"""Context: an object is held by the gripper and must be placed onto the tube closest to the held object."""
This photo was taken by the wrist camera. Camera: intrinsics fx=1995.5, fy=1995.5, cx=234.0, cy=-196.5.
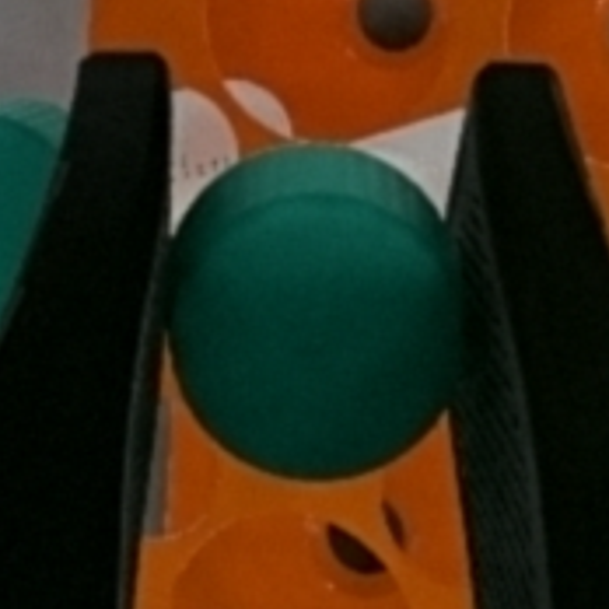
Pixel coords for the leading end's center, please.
[312, 287]
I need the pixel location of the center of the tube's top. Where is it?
[376, 238]
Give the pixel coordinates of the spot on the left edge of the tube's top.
[282, 235]
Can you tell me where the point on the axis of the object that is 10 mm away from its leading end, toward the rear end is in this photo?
[317, 335]
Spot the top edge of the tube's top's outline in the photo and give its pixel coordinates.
[376, 140]
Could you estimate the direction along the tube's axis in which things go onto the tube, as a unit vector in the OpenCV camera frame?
[0.24, 0.09, 0.97]
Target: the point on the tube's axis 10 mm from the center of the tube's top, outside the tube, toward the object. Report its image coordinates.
[355, 253]
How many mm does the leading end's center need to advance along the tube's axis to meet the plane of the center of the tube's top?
Hard to tell from nearly end-on: roughly 15 to 33 mm. A look from the side would help.
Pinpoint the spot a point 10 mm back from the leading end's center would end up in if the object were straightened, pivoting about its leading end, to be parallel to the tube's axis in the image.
[281, 308]
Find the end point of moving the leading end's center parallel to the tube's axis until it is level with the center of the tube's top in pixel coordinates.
[380, 240]
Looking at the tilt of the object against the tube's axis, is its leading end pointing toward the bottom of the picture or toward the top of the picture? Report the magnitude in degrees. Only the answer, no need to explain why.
up, 10°
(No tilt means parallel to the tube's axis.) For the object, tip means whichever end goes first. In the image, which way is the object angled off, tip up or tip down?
Tip up
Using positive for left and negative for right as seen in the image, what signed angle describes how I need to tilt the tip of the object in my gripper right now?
-13°
